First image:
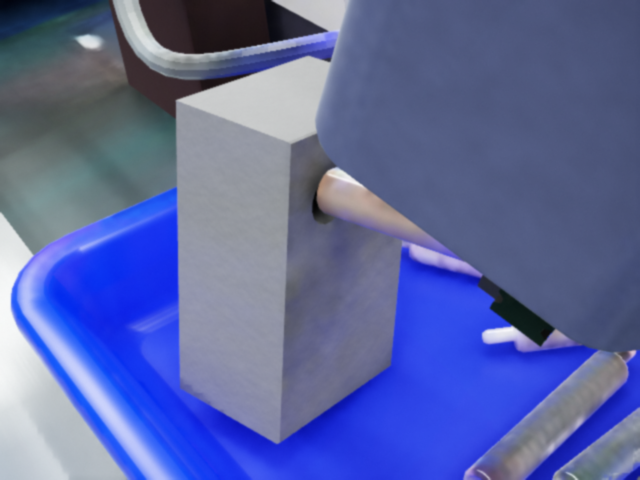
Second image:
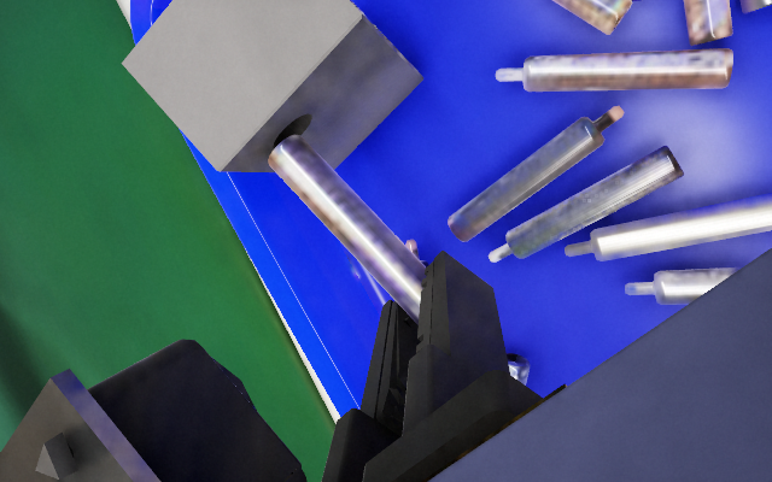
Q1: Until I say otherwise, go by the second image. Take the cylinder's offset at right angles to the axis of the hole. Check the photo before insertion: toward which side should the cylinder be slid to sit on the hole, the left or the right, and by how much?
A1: The right, 4.5 mm

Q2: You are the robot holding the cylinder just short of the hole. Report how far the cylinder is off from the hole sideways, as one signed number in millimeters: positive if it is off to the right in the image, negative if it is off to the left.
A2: -4.5 mm

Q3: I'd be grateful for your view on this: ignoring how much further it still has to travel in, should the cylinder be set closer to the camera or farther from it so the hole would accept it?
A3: farther

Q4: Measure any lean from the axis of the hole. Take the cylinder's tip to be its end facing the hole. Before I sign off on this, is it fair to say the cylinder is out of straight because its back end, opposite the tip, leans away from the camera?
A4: No
